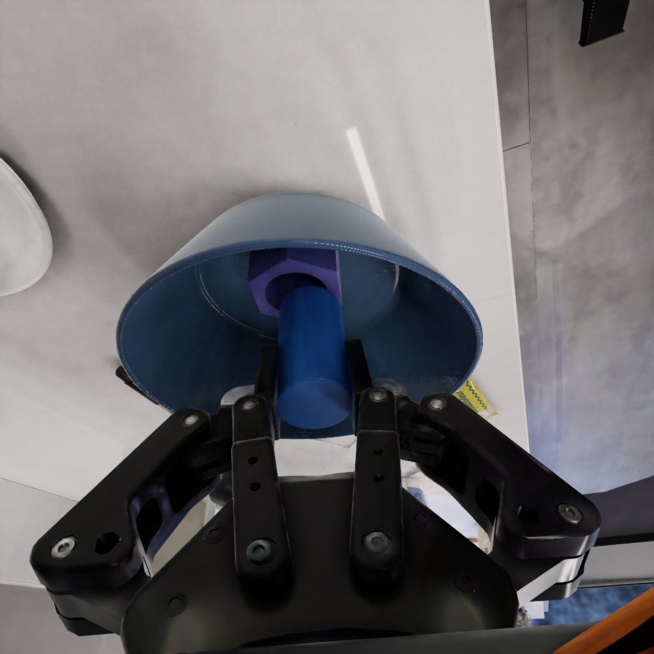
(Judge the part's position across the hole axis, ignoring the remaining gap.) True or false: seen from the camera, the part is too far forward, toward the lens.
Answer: False
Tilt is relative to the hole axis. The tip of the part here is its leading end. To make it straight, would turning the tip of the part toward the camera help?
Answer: Yes
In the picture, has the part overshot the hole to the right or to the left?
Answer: It has overshot to the right.
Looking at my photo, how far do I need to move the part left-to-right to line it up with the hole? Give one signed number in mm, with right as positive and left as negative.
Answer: -6.7 mm
